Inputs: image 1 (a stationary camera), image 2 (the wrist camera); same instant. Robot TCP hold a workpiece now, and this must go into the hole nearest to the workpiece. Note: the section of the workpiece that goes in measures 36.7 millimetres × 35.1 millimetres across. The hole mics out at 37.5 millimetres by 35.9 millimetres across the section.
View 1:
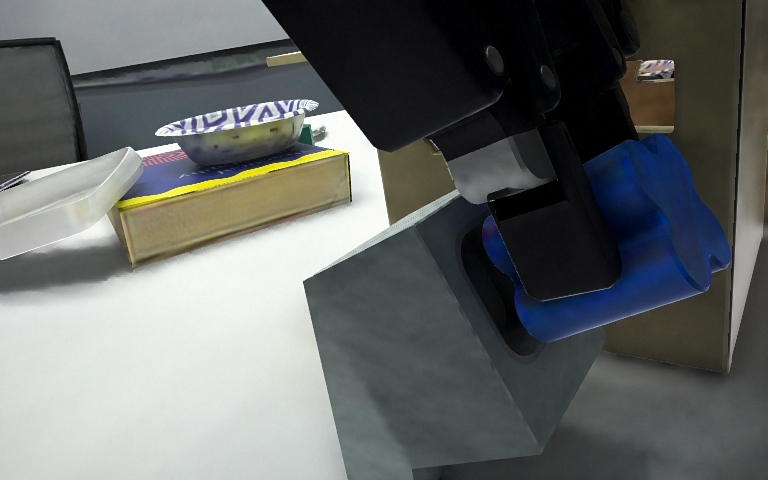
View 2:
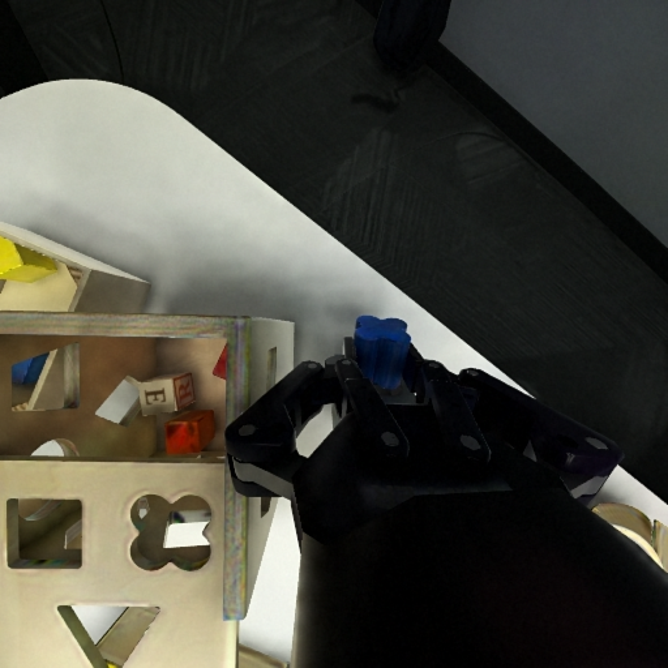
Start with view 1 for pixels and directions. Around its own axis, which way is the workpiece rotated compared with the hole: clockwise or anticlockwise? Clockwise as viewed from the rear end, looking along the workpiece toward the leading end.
Clockwise

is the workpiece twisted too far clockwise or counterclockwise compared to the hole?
clockwise

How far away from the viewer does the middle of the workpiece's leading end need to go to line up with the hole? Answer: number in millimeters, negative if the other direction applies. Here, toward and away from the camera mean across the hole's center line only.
0

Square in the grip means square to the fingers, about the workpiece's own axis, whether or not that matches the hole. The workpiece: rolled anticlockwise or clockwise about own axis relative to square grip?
Clockwise

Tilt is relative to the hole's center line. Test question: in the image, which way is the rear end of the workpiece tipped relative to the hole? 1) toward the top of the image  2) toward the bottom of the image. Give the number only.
1

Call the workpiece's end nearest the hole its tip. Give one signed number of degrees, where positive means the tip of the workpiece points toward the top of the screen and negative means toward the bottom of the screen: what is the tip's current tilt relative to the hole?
-3

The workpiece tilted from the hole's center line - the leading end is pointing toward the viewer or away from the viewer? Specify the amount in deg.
1° away
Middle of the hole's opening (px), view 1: (515, 277)
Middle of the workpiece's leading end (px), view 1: (535, 268)
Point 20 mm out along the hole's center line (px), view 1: (580, 253)
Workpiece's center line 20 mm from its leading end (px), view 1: (602, 239)
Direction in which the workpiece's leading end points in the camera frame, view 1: [-0.64, 0.38, 0.67]
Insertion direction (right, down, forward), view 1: [-0.66, 0.34, 0.67]
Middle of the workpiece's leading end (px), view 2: (374, 372)
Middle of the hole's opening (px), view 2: (373, 379)
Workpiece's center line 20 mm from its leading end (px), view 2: (377, 351)
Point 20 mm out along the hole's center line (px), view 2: (376, 357)
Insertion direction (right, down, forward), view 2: [-0.04, 0.89, 0.46]
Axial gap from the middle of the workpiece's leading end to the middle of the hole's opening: 7 mm
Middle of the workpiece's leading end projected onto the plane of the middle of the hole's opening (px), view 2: (373, 379)
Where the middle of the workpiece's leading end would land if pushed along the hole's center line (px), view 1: (515, 276)
